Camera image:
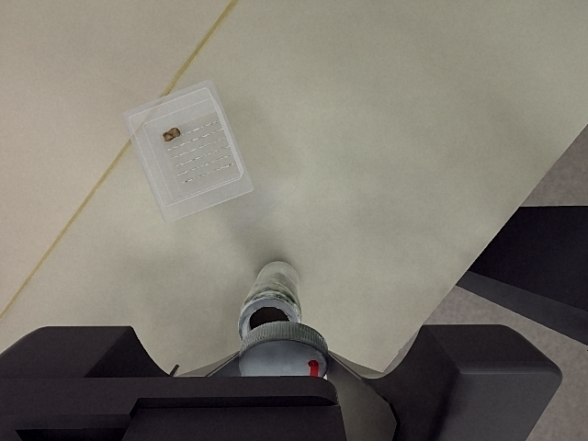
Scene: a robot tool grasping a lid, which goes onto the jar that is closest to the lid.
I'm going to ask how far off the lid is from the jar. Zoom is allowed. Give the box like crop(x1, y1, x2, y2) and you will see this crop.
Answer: crop(200, 271, 370, 441)
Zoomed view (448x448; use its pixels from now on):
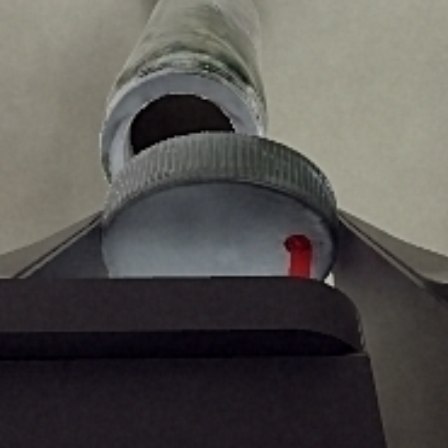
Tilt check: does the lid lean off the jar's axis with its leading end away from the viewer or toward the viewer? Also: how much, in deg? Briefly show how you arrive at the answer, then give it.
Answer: Leading end at [221, 207]
10 mm back along its center line: [219, 252]
If it were straight, that would be at [219, 235]
The difference has a component of 19.1 px away from the viewer
At about 4.53 px/mm, that's 19.1 / 4.53 = 4.2 mm
Its rear end leans asin(4.2 / 10) = 25° that way, so its leading end points toward the viewer
Answer: Toward, 25°
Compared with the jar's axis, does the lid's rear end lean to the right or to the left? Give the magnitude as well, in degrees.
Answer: Right, 3°
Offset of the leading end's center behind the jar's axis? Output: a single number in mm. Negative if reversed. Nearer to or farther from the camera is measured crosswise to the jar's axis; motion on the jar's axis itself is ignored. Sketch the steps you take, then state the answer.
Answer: Leading end at [221, 207], jar at [181, 151]
Gap along the axis ≈ 28.1 mm
Pushed straight on, it lands at [225, 146]
Its miss has a component of 10.3 px toward the viewer
Scale that way ≈ 3.55 px/mm
Offset = 10.3 / 3.55 = 2.9 mm
Answer: -2.9
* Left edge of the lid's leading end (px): [106, 199]
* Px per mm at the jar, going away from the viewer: 3.5
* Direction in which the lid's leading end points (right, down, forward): [0.00, -0.46, 0.89]
